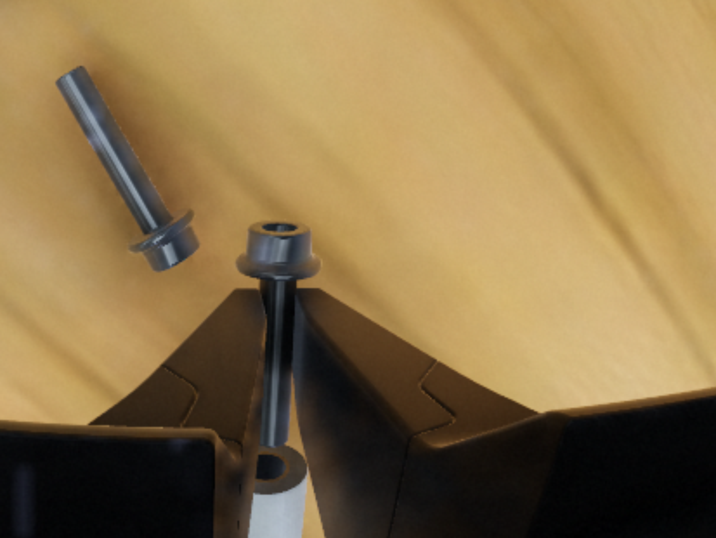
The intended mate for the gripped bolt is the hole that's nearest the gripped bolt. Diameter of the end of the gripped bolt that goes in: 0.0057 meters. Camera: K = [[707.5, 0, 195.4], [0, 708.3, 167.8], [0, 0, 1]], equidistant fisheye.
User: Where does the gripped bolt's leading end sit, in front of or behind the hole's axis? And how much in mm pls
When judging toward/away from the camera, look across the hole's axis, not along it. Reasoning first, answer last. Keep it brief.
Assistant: Leading end at [271, 439], hole at [265, 466]
Gap along the axis ≈ 4.8 mm
Pushed straight in, it lands at [269, 461]
Its miss has a component of 5.6 px away from the viewer
Scale that way ≈ 3.75 px/mm
Offset = 5.6 / 3.75 = 1.5 mm
So: Behind, 1.5 mm
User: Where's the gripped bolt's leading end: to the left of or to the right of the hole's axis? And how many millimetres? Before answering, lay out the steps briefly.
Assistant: Leading end at [271, 439], hole at [265, 466]
Gap along the axis ≈ 4.8 mm
Pushed straight in, it lands at [269, 461]
Its miss has a component of 4.4 px to the right
Scale that way ≈ 5.96 px/mm
Offset = 4.4 / 5.96 = 0.7 mm
So: Right, 0.7 mm
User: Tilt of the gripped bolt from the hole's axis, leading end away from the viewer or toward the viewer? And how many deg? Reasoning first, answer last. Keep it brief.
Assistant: Leading end at [271, 439]
30 mm back along its center line: [278, 268]
If it were straight, that would be at [277, 277]
The difference has a component of 9.8 px away from the viewer
At about 2.81 px/mm, that's 9.8 / 2.81 = 3.5 mm
Its tail end leans asin(3.5 / 30) = 7° that way, so its leading end points toward the viewer
So: Toward, 7°
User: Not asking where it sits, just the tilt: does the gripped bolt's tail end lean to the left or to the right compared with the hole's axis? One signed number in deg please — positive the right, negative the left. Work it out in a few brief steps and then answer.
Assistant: Leading end at [271, 439]
30 mm back along its center line: [278, 268]
If it were straight, that would be at [277, 277]
The difference has a component of 0.7 px to the right
At about 6.73 px/mm, that's 0.7 / 6.73 = 0.1 mm
Its tail end leans asin(0.1 / 30) = 0° that way
So: 0
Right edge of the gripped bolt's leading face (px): [288, 440]
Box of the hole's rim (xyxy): [244, 454, 285, 480]
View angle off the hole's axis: 50°
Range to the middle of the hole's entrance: 12.2 cm
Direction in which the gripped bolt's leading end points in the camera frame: [0.00, 0.99, 0.17]
